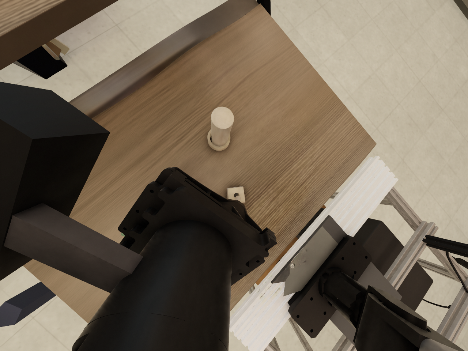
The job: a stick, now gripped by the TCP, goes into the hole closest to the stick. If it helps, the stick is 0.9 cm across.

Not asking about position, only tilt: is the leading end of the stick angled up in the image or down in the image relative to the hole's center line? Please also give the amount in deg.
Unclear from this view: probably between 30.0° up and 21.0° down. I'd look again from closer, or from another side.

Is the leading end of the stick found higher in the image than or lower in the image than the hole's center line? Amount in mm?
2 mm lower

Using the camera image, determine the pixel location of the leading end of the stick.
(238, 198)

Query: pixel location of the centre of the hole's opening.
(236, 195)

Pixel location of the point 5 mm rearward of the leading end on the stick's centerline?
(237, 199)

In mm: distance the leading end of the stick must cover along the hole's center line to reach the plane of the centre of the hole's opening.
Can't tell exactly from nearly end-on: probably 8 to 34 mm. A look from the side would settle it.

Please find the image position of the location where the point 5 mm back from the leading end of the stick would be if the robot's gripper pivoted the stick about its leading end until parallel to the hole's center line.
(238, 198)

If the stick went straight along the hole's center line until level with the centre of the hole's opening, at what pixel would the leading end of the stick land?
(235, 196)
